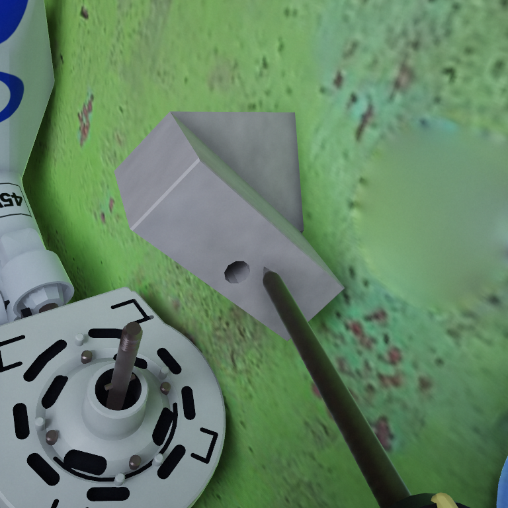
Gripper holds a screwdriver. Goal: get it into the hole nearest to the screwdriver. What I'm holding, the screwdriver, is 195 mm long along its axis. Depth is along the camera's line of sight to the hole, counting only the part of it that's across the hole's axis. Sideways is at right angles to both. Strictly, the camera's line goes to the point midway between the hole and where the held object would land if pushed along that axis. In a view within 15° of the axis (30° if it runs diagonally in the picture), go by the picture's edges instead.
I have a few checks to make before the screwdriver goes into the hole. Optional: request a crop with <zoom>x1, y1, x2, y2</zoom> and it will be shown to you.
<zoom>210, 210, 340, 340</zoom>
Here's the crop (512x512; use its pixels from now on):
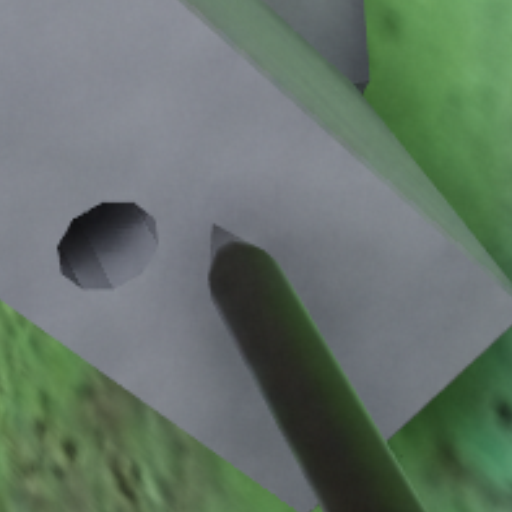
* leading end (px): (212, 223)
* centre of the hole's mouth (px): (108, 246)
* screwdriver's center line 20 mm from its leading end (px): (281, 346)
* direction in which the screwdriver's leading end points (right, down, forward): [-0.24, -0.44, 0.87]
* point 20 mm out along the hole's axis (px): (183, 386)
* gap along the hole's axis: 5 mm
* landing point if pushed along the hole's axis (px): (194, 194)
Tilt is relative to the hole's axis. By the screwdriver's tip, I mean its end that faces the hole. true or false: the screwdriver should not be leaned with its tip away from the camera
true
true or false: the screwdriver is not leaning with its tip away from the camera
false
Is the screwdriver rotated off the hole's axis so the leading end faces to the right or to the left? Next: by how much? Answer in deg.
2° right
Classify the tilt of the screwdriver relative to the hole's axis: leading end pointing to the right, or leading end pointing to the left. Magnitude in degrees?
2° right
